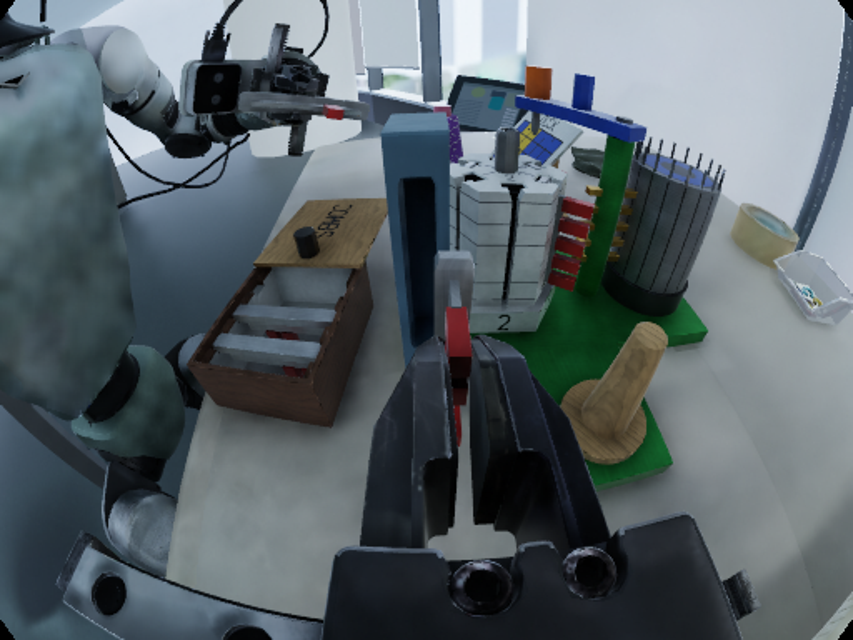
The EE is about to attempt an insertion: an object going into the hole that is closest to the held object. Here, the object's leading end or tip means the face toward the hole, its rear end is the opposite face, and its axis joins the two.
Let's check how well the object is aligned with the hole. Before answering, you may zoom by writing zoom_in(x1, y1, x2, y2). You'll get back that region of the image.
zoom_in(260, 170, 610, 520)
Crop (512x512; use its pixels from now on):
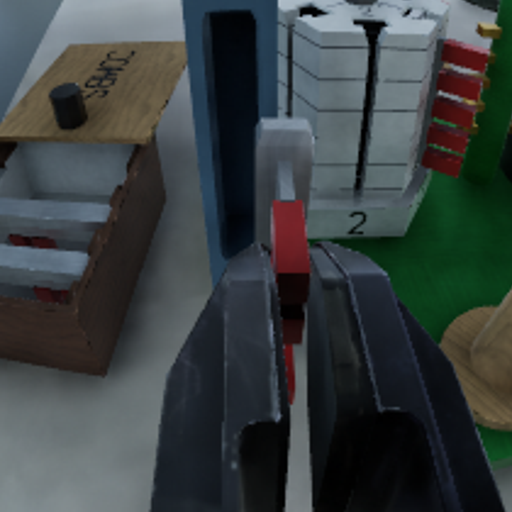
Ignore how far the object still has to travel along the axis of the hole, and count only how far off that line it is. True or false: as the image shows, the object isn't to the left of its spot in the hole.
True
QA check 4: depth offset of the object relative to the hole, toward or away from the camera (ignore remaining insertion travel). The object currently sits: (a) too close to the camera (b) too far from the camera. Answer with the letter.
b
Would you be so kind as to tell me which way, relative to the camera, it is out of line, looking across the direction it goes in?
Away from the camera
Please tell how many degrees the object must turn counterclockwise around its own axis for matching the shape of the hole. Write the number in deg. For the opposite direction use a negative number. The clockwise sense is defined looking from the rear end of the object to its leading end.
1
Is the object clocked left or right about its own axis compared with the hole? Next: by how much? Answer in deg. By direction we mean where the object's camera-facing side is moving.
right, 1°
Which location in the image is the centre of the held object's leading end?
[278, 247]
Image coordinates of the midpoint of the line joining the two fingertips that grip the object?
[286, 265]
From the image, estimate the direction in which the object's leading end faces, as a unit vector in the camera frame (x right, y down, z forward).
[0.00, -0.69, 0.72]
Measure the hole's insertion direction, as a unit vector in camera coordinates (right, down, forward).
[0.02, -0.69, 0.73]
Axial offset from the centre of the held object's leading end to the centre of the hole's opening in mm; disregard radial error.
18 mm
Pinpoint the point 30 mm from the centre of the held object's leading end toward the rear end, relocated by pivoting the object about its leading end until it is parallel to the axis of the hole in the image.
[281, 344]
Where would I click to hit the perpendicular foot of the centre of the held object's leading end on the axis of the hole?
[233, 201]
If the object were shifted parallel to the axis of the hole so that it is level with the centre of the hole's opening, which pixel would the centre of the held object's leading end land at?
[276, 201]
